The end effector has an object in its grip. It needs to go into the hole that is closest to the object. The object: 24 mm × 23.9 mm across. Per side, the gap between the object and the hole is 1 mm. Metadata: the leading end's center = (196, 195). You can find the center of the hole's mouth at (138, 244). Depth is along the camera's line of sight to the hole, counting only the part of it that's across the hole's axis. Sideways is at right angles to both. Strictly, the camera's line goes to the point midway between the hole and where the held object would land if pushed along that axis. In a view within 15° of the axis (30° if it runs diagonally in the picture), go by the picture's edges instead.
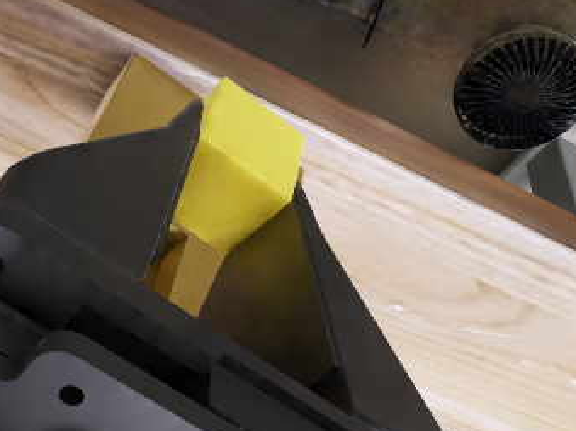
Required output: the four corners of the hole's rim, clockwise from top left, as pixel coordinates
(112, 187), (188, 235), (166, 304), (81, 254)
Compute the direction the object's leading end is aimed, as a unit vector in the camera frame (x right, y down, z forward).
[-0.56, 0.53, 0.64]
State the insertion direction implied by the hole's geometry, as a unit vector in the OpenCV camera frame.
[-0.56, 0.52, 0.65]
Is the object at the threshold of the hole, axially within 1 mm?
No
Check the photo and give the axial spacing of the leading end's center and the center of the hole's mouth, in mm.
29.8 mm
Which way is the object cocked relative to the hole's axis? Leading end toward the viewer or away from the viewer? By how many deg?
Toward, 1 degree
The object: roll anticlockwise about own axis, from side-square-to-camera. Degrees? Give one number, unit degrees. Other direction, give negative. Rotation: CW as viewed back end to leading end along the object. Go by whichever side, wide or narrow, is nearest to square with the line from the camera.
16
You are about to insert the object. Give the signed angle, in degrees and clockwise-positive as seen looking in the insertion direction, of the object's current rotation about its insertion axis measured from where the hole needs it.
+3°
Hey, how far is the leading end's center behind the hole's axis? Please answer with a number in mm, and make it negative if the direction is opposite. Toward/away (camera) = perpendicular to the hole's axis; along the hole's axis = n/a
-3.5
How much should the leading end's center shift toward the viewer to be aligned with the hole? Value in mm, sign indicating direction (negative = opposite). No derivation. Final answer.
-3.5
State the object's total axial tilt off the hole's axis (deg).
1 degree
